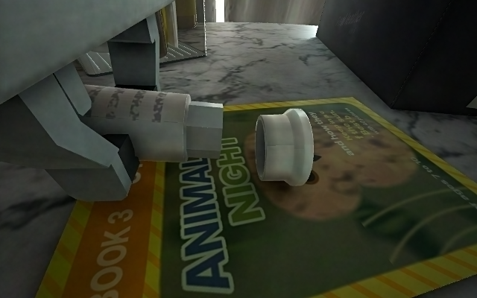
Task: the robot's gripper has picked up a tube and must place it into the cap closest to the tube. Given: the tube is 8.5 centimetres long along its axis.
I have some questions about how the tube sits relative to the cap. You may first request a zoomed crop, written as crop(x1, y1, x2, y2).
crop(50, 0, 310, 260)
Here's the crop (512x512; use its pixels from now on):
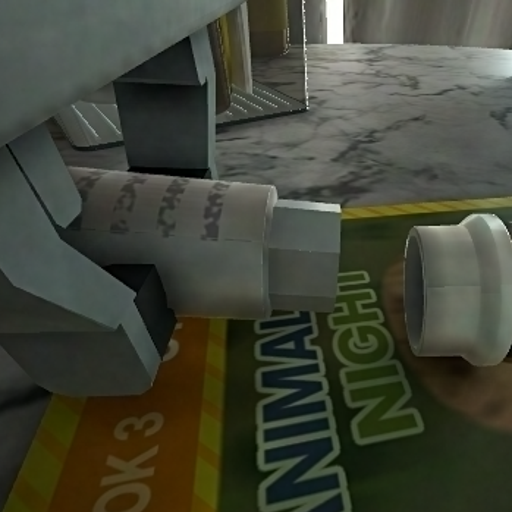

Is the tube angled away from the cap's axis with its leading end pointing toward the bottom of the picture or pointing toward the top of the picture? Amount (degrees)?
5 degrees down

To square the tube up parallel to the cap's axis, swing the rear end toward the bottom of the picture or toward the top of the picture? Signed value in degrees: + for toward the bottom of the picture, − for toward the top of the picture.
5

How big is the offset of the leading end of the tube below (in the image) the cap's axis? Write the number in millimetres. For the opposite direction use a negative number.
-7.7

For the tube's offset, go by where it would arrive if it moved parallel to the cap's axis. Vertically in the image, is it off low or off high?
High

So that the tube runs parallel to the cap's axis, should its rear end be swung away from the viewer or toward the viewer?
away

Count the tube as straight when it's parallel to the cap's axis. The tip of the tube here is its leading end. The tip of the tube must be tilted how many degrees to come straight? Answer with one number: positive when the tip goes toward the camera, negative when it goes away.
+5°

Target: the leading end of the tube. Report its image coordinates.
[336, 258]

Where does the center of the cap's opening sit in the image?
[412, 291]

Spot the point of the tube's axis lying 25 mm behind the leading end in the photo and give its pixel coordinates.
[219, 250]

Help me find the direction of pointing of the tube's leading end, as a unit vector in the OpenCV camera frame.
[0.99, 0.06, 0.15]

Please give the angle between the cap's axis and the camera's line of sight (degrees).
80

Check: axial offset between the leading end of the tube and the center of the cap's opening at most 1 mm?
no

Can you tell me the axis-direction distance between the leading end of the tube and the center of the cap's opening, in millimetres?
16.8

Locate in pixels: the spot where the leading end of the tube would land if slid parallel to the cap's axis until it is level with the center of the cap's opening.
[412, 257]

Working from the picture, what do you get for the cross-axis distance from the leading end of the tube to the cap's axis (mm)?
7.7
